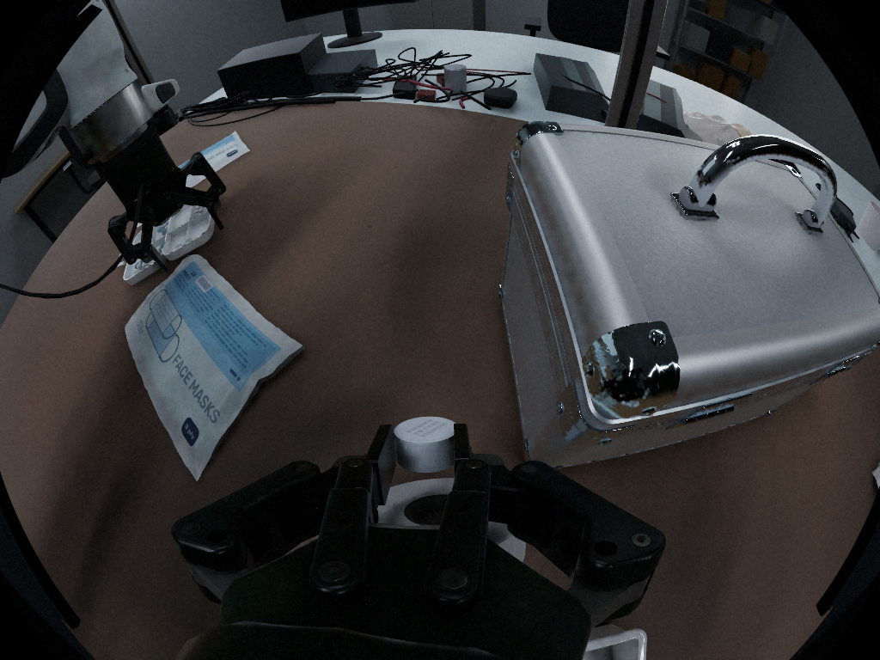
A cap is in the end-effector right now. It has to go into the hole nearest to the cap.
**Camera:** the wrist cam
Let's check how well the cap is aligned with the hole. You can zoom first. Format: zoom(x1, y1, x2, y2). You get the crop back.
zoom(340, 400, 510, 570)
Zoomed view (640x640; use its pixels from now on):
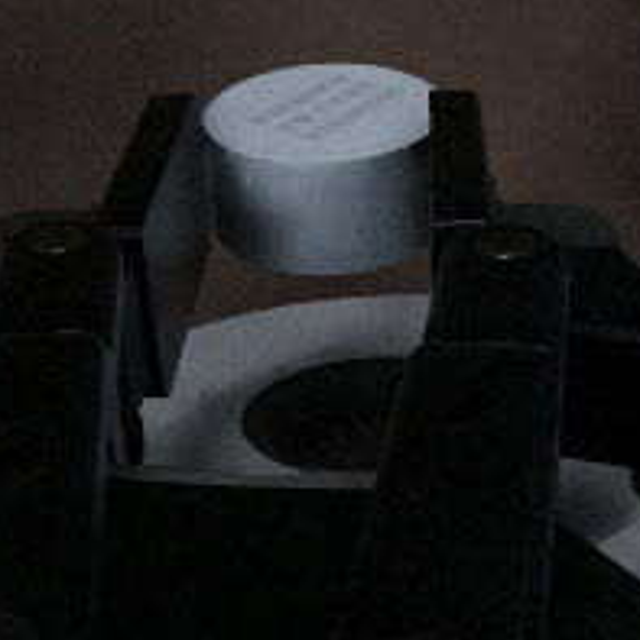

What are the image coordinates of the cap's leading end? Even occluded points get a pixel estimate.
(331, 216)

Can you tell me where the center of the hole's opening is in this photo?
(377, 412)

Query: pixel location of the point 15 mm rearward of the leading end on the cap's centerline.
(324, 111)

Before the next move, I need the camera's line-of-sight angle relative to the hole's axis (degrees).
62.3°

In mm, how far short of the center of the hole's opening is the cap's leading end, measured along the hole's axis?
29.5 mm

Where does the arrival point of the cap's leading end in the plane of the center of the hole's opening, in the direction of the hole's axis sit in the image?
(345, 416)

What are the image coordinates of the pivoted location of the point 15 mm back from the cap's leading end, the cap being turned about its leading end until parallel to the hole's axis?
(324, 104)

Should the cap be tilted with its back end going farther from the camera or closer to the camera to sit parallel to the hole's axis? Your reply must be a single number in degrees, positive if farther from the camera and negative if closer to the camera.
9.5

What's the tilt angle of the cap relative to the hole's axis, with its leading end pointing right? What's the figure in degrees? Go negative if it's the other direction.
-0.1
